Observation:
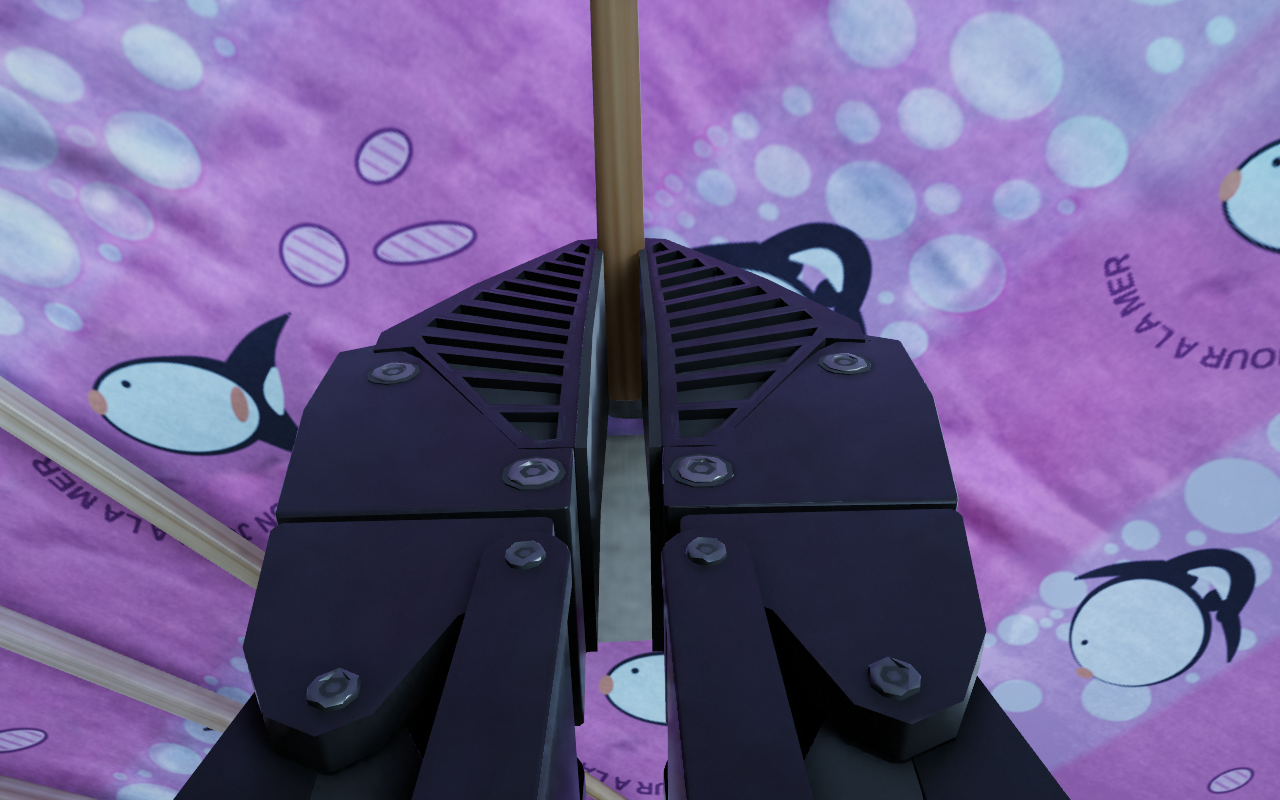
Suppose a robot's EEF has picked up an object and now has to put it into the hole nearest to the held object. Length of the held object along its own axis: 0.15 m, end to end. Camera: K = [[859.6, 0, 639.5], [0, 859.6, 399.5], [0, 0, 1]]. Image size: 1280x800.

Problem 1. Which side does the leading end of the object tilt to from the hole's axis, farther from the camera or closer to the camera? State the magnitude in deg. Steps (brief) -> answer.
If it were straight, the object would be seen about 63° from end-on
It's seen about 64° from end-on
Its tail end leans 64 - 63 = 1° farther from the camera, so its leading end points closer to the camera
Answer: Closer, 1°
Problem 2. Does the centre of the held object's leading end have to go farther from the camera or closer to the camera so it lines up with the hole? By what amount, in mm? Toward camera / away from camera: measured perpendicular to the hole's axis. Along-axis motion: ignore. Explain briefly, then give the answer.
Leading end at [625, 396], hole at [635, 407]
Gap along the axis ≈ 3.0 mm
Pushed straight in, it lands at [625, 412]
Its miss has a component of 4.7 px closer to the camera
Scale that way ≈ 2.74 px/mm
Offset = 4.7 / 2.74 = 1.7 mm
Answer: Farther, 1.7 mm
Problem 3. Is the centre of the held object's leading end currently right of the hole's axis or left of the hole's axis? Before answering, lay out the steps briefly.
Leading end at [625, 396], hole at [635, 407]
Gap along the axis ≈ 3.0 mm
Pushed straight in, it lands at [625, 412]
Its miss has a component of 10.2 px left
Scale that way ≈ 5.88 px/mm
Offset = 10.2 / 5.88 = 1.7 mm
Answer: Left
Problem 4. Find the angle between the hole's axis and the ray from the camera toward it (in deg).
62°
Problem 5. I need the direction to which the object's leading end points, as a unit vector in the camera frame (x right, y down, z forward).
[0.02, 0.90, 0.44]
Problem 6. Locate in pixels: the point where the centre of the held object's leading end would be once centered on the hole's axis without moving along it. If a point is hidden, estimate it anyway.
[635, 391]
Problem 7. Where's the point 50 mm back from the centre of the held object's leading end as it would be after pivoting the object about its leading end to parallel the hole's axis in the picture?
[615, 80]
